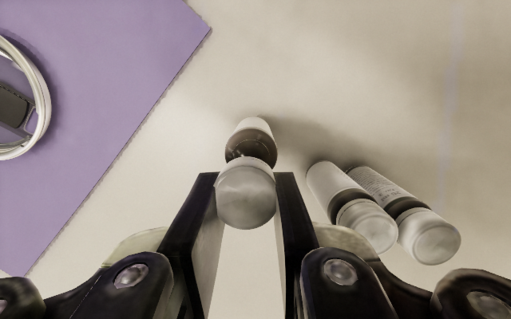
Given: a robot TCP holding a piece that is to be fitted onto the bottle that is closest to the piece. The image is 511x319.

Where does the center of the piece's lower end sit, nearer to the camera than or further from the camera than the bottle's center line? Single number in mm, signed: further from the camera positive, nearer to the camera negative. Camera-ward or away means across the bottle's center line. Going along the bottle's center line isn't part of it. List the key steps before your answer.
Leading end at (247, 185), bottle at (250, 160)
Gap along the axis ≈ 12.4 mm
Pushed straight on, it lands at (248, 173)
Its miss has a component of 13.1 px further from the camera
Scale that way ≈ 2.31 px/mm
Offset = 13.1 / 2.31 = 5.7 mm
Answer: 5.7

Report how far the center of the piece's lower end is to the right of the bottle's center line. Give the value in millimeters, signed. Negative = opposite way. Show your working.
Leading end at (247, 185), bottle at (250, 160)
Gap along the axis ≈ 12.4 mm
Pushed straight on, it lands at (248, 173)
Its miss has a component of 0.9 px to the left
Scale that way ≈ 2.43 px/mm
Offset = 0.9 / 2.43 = 0.4 mm
Answer: -0.4
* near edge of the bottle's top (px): (252, 141)
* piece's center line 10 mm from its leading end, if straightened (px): (245, 197)
